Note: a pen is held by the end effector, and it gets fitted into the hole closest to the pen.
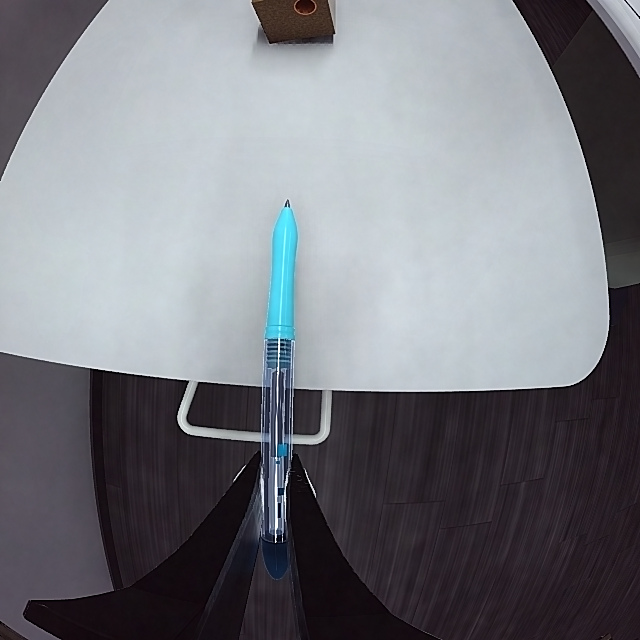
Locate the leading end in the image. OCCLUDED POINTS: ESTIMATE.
(287, 199)
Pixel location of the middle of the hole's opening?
(305, 6)
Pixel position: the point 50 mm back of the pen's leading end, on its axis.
(280, 325)
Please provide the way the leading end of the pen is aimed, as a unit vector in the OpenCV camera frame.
[0.02, -0.98, 0.21]
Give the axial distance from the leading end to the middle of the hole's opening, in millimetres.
142.8 mm
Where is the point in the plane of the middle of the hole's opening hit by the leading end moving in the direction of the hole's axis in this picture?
(306, 6)
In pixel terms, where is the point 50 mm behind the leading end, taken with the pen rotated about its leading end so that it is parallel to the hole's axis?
(281, 328)
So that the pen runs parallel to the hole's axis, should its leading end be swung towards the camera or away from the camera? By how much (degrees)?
towards, 8°
